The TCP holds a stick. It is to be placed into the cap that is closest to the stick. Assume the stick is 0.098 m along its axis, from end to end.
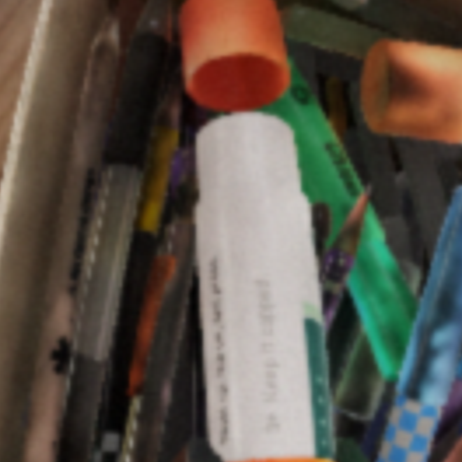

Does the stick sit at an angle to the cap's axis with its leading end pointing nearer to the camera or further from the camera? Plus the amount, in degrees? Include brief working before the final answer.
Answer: If it were straight, the stick would be seen about 57° from end-on
It's seen about 57° from end-on
Its back end leans 57 - 57 = 0°
Answer: 0°
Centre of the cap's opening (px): [237, 83]
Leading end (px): [244, 139]
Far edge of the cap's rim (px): [241, 110]
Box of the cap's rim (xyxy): [189, 53, 286, 110]
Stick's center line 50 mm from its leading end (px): [263, 333]
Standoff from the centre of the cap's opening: 17.9 mm
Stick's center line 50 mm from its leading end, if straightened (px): [265, 332]
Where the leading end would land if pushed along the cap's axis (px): [237, 82]
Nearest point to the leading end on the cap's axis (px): [245, 140]
